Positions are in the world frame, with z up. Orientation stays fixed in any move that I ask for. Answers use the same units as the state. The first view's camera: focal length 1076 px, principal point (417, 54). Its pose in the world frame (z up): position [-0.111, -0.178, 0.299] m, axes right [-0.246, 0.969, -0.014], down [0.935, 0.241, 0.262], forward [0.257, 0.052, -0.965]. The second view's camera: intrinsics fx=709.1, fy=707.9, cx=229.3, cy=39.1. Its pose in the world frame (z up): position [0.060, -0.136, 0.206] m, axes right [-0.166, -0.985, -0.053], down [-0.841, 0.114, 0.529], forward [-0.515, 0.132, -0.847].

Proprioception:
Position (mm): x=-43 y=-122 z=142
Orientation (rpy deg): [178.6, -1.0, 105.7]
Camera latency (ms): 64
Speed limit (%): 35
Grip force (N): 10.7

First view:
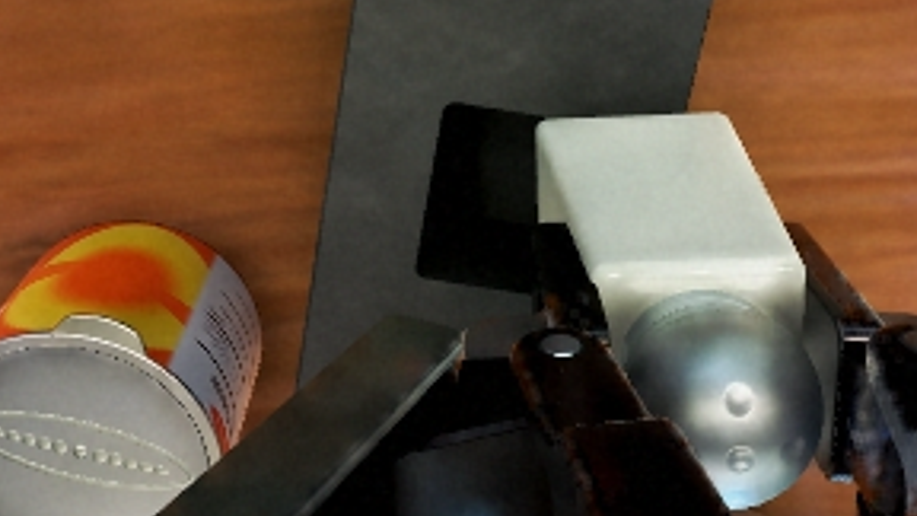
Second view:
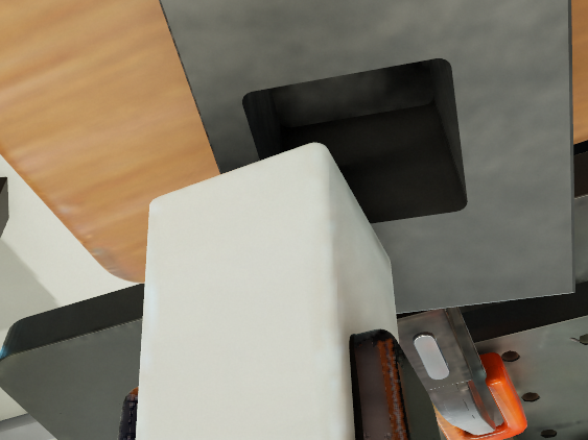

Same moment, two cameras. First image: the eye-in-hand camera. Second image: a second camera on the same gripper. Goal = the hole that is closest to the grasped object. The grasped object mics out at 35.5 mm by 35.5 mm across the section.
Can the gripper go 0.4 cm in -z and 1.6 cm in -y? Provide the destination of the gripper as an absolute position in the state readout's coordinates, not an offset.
x=-43 y=-138 z=138
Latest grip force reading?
10.7 N
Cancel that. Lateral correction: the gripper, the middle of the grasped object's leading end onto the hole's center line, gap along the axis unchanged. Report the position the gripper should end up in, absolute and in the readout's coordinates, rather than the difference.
x=-34 y=-140 z=142
